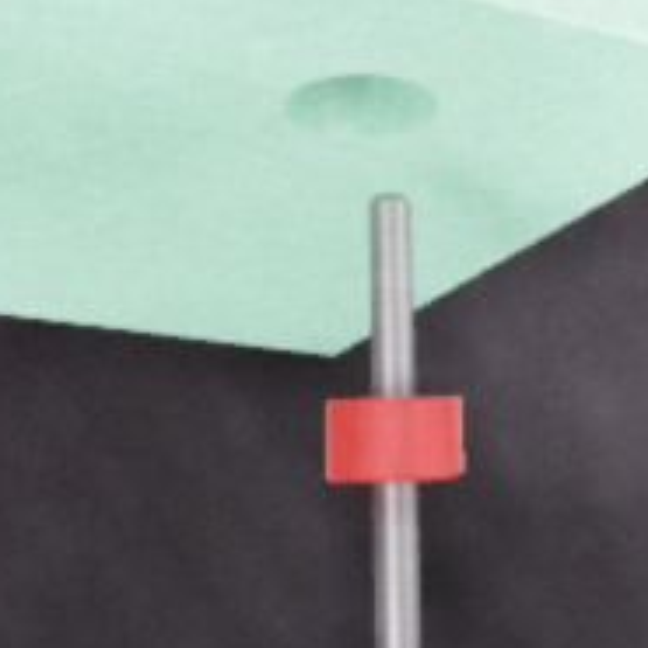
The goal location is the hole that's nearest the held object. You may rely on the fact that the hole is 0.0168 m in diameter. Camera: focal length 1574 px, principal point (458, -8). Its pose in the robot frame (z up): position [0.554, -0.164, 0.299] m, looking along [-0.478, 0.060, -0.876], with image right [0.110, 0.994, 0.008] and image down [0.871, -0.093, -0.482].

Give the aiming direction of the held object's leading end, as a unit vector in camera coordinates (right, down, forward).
[-0.03, -0.97, 0.25]
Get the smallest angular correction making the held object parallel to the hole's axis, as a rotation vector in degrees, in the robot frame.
[-1, -14, 0]
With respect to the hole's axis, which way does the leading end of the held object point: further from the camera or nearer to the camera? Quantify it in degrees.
nearer, 14°
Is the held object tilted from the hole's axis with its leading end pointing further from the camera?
no
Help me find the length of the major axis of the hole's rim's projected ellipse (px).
153 px
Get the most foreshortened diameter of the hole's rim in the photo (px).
64 px
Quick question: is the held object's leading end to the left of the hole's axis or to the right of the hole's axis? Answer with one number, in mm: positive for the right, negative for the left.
3.0
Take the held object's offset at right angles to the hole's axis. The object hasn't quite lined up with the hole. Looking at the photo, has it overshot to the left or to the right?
It has overshot to the right.
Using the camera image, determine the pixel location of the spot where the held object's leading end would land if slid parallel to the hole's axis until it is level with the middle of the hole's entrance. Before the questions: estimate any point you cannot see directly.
(388, 103)
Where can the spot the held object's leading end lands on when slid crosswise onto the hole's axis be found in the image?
(361, 198)
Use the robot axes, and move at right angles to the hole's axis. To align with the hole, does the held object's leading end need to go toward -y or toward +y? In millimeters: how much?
-y, 3.0 mm
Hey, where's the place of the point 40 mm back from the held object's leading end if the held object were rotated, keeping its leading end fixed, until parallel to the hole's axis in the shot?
(396, 591)
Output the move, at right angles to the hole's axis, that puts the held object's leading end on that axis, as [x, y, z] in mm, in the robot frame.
[-0.2, -3.0, -0.9]
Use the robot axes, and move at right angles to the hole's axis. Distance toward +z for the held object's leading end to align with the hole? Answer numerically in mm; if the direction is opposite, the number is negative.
-0.9
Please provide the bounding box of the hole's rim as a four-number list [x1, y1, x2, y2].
[284, 74, 437, 138]
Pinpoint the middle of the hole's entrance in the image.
(361, 107)
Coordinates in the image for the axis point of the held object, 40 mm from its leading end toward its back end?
(397, 593)
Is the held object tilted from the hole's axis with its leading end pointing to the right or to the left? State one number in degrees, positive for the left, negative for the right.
0
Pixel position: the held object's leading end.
(389, 194)
